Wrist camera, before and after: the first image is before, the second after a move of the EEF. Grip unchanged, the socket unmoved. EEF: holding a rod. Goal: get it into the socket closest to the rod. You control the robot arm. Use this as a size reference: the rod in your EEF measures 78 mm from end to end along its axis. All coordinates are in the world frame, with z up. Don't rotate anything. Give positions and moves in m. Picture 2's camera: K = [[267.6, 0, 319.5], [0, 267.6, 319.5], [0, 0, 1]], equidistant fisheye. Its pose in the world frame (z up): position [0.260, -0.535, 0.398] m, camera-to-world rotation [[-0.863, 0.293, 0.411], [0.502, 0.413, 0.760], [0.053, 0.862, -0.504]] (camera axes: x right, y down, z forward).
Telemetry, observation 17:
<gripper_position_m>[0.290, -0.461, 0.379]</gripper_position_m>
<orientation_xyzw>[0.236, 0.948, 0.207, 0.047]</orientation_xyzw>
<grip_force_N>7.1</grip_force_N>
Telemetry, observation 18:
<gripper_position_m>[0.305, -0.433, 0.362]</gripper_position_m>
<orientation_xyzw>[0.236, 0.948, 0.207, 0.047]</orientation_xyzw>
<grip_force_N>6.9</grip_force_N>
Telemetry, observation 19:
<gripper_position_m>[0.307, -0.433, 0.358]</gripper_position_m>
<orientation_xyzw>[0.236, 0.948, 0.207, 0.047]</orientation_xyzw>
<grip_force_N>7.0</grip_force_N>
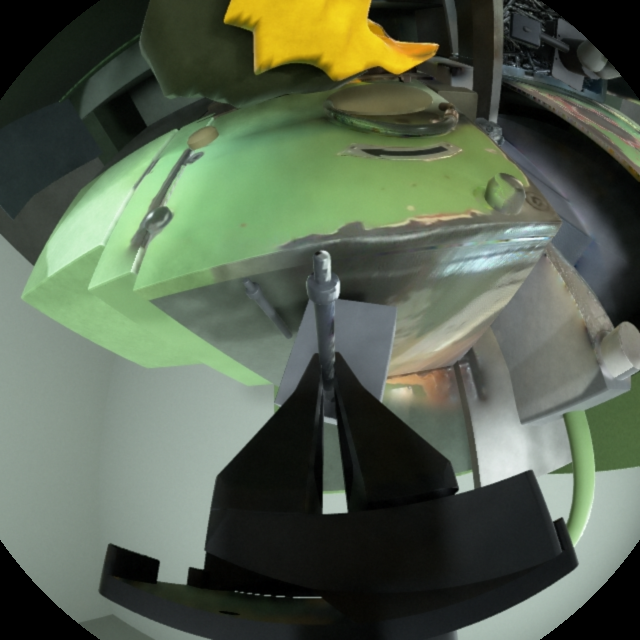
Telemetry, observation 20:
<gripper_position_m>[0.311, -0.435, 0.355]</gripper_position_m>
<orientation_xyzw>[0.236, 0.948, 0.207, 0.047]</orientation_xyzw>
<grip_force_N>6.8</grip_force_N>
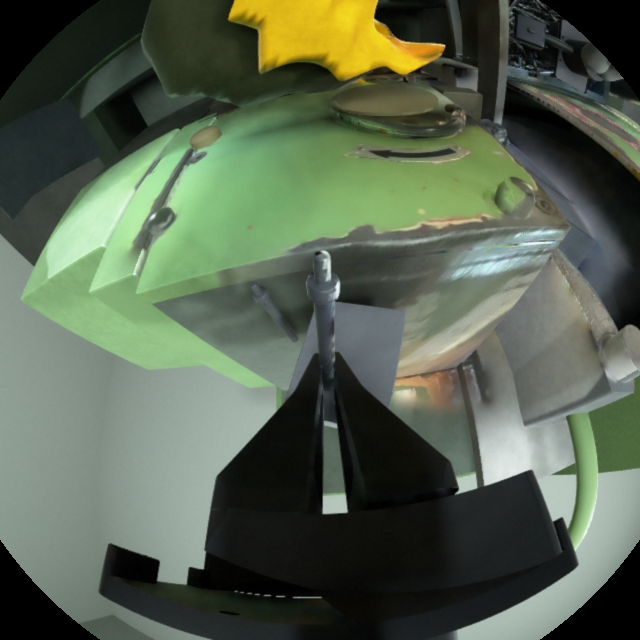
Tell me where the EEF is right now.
[0.311, -0.435, 0.355]
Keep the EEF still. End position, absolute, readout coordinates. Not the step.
[0.311, -0.435, 0.355]
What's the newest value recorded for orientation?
[0.236, 0.948, 0.207, 0.047]
